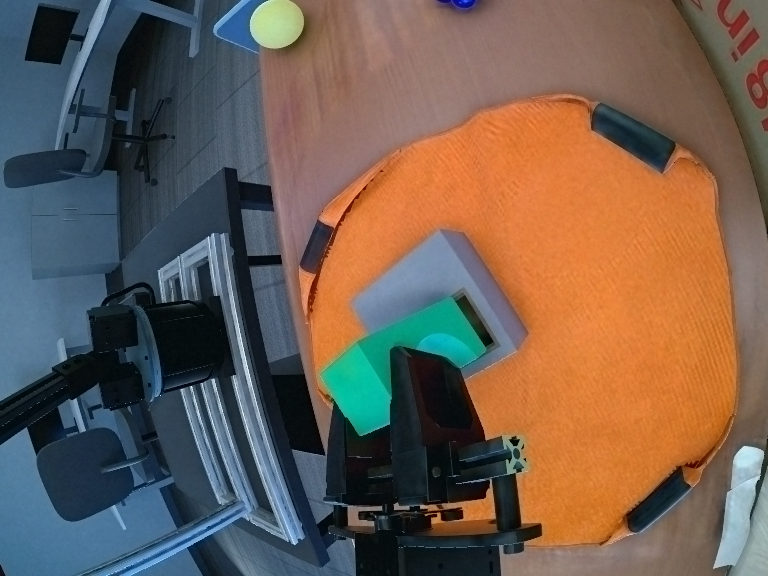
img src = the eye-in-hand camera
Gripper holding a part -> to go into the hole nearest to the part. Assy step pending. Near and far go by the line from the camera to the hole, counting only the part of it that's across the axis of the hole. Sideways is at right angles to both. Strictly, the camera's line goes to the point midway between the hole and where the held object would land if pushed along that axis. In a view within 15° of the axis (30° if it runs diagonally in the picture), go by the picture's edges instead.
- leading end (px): [447, 337]
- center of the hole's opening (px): [454, 334]
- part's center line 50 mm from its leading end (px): [375, 382]
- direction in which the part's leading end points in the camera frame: [0.65, -0.23, 0.72]
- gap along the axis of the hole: 8.8 mm
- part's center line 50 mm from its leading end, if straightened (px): [394, 369]
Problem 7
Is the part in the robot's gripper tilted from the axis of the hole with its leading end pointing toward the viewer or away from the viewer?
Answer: toward
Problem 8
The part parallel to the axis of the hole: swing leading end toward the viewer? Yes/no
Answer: no
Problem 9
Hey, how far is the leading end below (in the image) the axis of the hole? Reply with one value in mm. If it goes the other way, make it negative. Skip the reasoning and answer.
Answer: -0.2
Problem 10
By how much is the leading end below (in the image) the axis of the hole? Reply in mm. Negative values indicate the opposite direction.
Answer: -0.2
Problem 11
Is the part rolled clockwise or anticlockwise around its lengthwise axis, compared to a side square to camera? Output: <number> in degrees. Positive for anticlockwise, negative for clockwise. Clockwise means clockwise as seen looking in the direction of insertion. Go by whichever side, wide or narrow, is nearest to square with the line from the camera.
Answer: +0.7
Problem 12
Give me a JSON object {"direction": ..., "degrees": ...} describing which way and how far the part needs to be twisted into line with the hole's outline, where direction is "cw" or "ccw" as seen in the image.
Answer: {"direction": "cw", "degrees": 2.0}
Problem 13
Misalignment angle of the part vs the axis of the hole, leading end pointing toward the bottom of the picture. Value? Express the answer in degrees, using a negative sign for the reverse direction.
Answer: -1.3
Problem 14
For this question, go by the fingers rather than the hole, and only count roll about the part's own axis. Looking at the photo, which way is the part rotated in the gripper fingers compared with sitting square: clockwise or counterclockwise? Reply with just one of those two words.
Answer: counterclockwise
